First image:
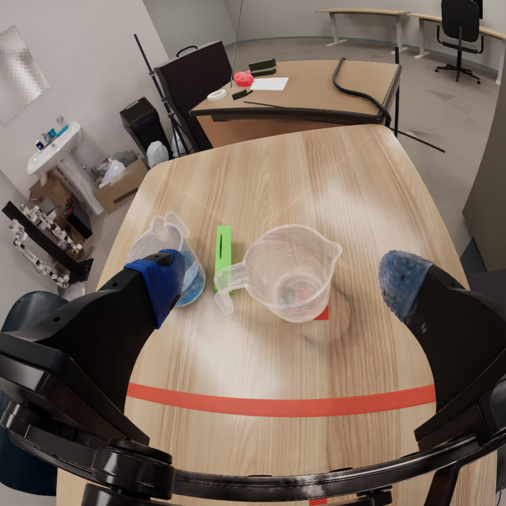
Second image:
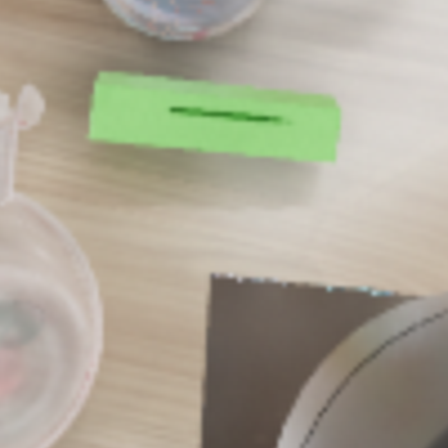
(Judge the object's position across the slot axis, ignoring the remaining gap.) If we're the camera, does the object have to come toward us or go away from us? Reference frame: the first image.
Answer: toward us
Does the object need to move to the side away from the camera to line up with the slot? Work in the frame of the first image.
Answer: No
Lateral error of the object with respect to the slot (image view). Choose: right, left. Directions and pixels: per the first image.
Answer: Left
